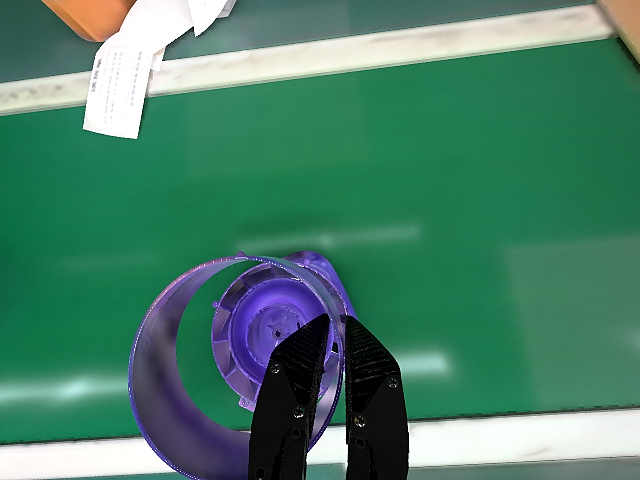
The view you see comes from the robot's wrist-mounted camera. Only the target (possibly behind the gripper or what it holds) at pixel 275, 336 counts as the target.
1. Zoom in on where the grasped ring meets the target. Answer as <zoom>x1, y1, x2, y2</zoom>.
<zoom>120, 180, 420, 480</zoom>
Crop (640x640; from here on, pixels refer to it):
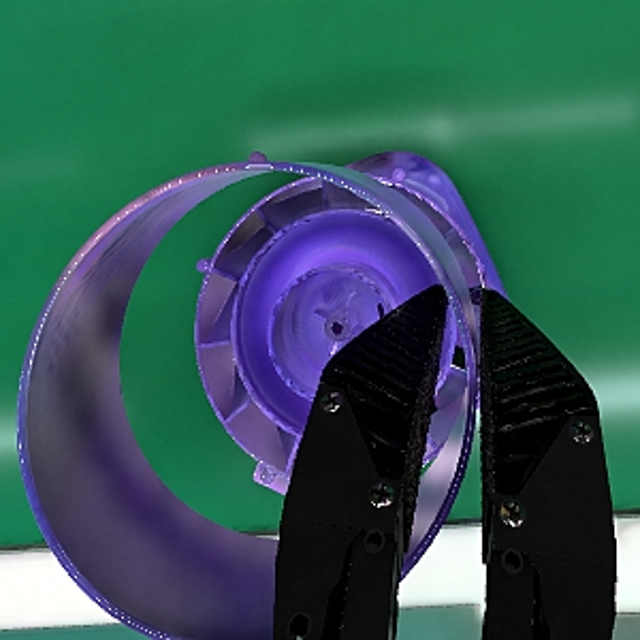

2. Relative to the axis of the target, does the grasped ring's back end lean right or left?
Right

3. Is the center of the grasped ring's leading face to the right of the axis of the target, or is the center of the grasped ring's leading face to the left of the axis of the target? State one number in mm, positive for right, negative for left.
-8

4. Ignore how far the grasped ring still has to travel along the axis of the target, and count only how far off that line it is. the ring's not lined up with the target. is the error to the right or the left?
to the left

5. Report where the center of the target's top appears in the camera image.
x=330, y=333

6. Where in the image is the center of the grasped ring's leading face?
x=295, y=343

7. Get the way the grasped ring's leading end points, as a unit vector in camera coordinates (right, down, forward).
[0.00, 0.17, 0.99]

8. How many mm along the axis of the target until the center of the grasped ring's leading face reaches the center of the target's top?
17 mm

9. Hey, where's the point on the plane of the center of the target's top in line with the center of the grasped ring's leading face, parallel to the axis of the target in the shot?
x=309, y=331

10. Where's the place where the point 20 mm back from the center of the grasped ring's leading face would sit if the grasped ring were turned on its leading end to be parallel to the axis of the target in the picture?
x=275, y=359
